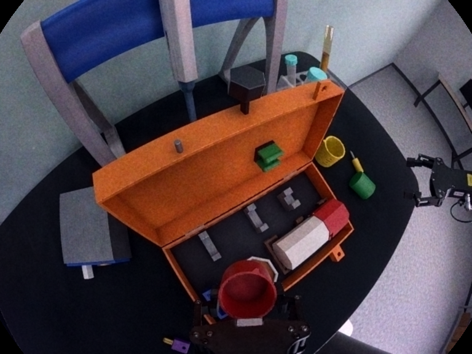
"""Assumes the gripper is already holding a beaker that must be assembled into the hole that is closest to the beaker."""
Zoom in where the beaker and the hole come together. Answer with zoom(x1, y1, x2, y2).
zoom(160, 200, 290, 330)
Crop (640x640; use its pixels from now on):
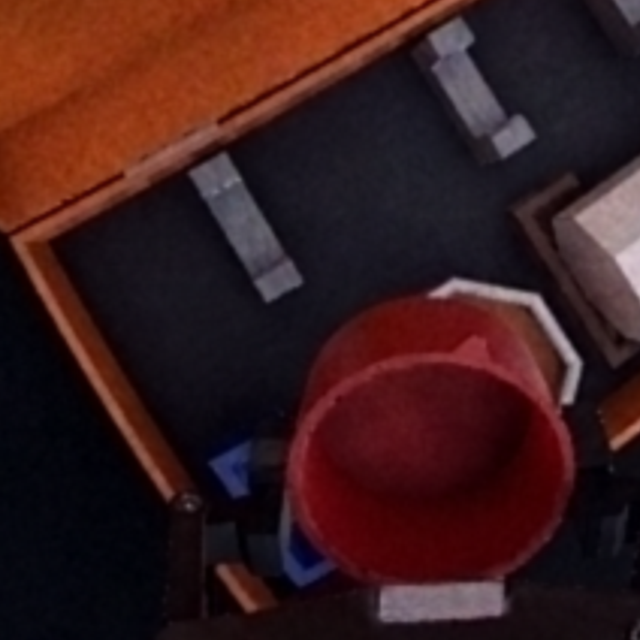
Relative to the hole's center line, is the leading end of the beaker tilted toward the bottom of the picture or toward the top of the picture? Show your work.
Leading end at (424, 405)
30 mm back along its center line: (428, 456)
If it were straight, that would be at (452, 432)
The difference has a component of 23.7 px toward the bottom of the picture
At about 4.47 px/mm, that's 23.7 / 4.47 = 5.3 mm
Its rear end leans asin(5.3 / 30) = 10° that way, so its leading end points toward the top of the picture
Answer: Up
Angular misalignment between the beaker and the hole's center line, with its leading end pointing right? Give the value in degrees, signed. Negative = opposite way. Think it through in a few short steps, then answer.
Leading end at (424, 405)
30 mm back along its center line: (428, 456)
If it were straight, that would be at (452, 432)
The difference has a component of 22.5 px left
At about 4.79 px/mm, that's 22.5 / 4.79 = 4.7 mm
Its rear end leans asin(4.7 / 30) = 9° that way, so its leading end points right
Answer: 9
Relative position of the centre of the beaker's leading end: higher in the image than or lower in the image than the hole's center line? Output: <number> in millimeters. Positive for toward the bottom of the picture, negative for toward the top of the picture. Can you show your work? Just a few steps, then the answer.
Leading end at (424, 405), hole at (472, 389)
Gap along the axis ≈ 61.7 mm
Pushed straight in, it lands at (384, 366)
Its miss has a component of 26.9 px toward the top of the picture
Scale that way ≈ 3.13 px/mm
Offset = 26.9 / 3.13 = 8.6 mm
Answer: -8.6
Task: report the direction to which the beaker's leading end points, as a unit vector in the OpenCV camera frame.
[0.02, 0.17, 0.98]
